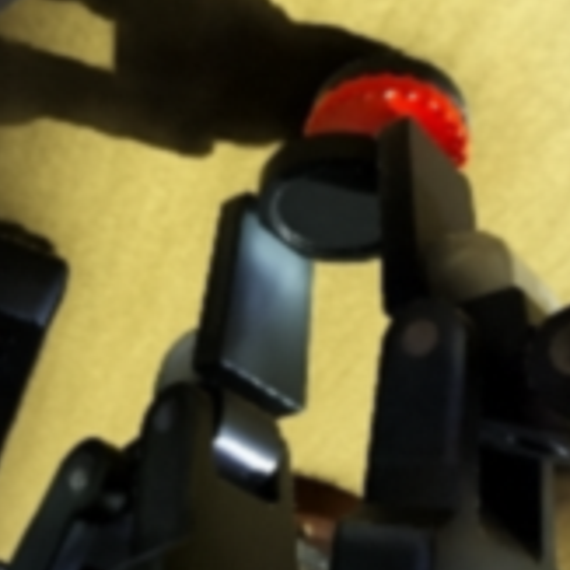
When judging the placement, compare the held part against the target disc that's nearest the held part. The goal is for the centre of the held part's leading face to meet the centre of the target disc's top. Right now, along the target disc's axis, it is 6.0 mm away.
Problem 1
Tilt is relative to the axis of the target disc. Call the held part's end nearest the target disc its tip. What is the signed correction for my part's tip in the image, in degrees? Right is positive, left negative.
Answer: 3°
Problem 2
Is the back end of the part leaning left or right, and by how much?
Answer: Right, 3°
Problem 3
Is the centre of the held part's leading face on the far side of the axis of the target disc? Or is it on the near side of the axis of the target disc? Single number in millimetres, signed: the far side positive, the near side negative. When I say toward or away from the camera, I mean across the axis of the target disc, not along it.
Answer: +3
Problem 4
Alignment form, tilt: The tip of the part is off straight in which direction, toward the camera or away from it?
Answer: The tip is off straight by 8° toward the camera.
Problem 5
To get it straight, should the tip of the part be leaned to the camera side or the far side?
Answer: Lean it 8° to the far side.
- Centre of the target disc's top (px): [383, 158]
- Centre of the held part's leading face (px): [341, 188]
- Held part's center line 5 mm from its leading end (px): [340, 208]
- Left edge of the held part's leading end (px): [258, 186]
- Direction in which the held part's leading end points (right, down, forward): [0.07, -0.71, 0.70]
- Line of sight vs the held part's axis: 50°
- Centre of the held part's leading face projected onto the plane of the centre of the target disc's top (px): [342, 168]
